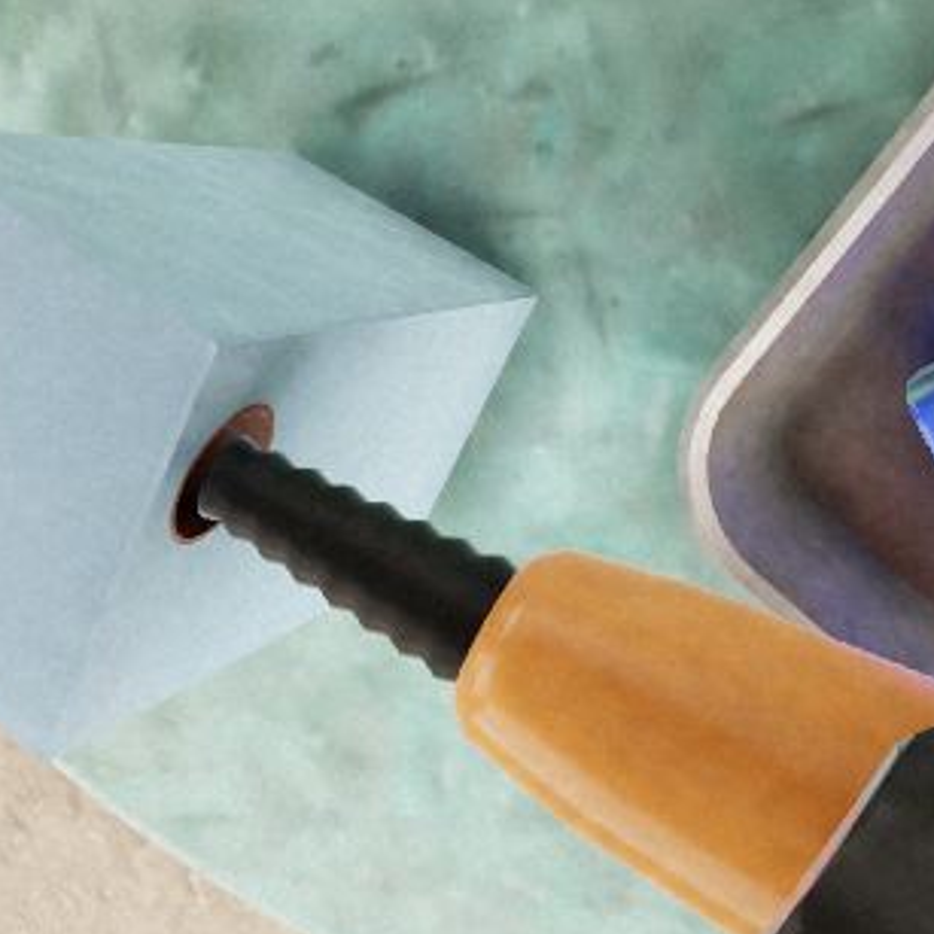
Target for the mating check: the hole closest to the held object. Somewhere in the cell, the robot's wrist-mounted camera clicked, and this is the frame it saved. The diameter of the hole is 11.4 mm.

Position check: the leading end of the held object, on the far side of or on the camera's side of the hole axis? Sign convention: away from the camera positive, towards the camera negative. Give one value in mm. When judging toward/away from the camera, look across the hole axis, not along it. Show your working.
Leading end at (220,473), hole at (223,474)
Gap along the axis ≈ 1.1 mm
Pushed straight in, it lands at (209,465)
Its miss has a component of 17.2 px towards the camera
Scale that way ≈ 5.09 px/mm
Offset = 17.2 / 5.09 = 3.4 mm
=> -3.4
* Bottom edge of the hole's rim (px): (181,537)
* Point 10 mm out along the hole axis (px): (328,545)
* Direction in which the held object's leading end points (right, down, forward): [-0.87, -0.45, 0.20]
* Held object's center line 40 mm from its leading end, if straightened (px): (689,775)
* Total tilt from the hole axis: 3 degrees
